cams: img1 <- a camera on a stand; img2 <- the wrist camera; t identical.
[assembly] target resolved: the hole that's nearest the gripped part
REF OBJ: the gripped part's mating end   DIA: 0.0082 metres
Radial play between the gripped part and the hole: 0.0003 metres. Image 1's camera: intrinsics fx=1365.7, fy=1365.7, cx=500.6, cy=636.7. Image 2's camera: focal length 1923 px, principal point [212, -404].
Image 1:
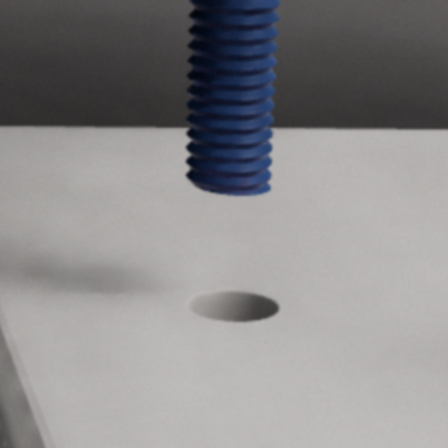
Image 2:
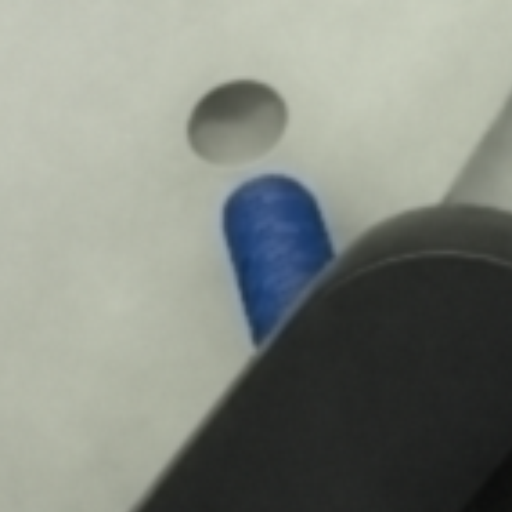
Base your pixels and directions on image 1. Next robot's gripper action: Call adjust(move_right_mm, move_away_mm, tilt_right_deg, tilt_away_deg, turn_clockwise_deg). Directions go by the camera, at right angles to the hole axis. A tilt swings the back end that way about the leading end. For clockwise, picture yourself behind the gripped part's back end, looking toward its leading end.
adjust(0.4, -0.3, -2, 0, 0)

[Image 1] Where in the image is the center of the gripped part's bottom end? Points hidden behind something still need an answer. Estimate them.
[228, 184]

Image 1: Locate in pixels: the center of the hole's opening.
[233, 304]

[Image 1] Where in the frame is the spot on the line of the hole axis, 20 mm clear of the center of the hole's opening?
[232, 99]

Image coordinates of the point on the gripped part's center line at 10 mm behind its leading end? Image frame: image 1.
[231, 76]

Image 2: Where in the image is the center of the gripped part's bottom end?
[269, 214]

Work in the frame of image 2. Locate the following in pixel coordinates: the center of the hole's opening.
[238, 125]

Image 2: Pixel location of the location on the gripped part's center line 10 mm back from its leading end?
[294, 292]

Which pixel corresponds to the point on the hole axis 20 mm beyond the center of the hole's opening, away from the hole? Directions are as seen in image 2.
[290, 272]

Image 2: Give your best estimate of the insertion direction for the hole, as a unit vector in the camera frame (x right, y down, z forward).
[-0.20, -0.34, 0.92]

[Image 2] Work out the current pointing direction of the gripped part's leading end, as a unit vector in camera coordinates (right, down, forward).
[-0.18, -0.32, 0.93]

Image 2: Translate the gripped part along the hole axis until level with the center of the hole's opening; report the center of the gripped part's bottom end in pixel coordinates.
[239, 129]

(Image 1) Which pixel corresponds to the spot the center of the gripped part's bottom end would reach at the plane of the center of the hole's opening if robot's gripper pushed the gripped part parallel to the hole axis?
[229, 303]

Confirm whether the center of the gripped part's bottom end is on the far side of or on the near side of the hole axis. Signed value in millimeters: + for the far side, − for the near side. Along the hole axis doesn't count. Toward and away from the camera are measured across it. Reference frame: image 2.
0

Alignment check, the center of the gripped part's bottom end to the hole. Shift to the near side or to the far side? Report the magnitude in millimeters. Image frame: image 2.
0 mm
